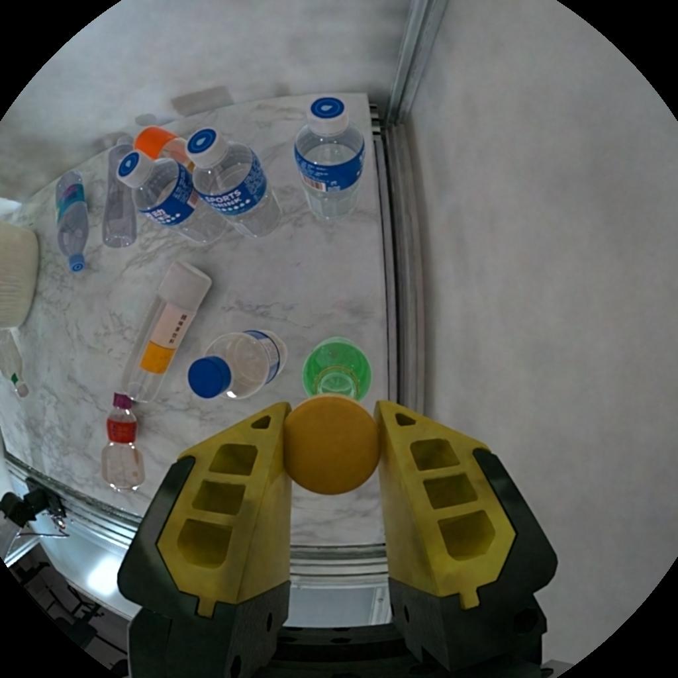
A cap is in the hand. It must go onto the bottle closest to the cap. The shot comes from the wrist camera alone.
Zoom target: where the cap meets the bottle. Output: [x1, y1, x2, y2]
[210, 300, 410, 500]
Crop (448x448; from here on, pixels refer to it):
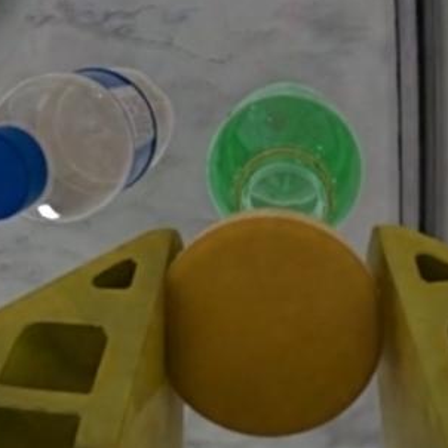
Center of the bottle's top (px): x=283, y=208
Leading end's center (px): x=270, y=312
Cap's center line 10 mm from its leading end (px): x=268, y=329
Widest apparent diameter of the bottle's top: 88 px
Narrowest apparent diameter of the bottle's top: 83 px
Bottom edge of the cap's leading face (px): x=270, y=408
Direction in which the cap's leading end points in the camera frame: [-0.01, 0.14, 0.99]
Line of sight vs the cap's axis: 13°
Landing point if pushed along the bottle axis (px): x=279, y=183
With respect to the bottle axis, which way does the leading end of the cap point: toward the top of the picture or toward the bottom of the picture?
Down
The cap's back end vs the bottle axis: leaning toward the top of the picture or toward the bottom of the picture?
Up
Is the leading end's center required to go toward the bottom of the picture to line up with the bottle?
Yes
